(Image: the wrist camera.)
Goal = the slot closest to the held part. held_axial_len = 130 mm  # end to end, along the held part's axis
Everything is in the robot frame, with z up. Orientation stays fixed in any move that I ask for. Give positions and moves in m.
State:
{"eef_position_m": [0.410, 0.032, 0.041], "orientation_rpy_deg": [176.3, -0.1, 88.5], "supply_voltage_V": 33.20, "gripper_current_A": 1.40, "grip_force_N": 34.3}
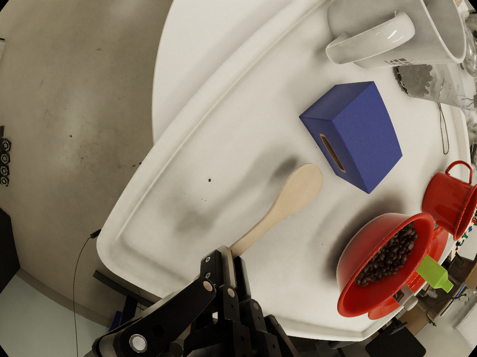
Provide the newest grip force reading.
34.3 N
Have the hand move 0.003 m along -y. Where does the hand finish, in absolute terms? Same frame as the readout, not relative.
[0.410, 0.029, 0.041]
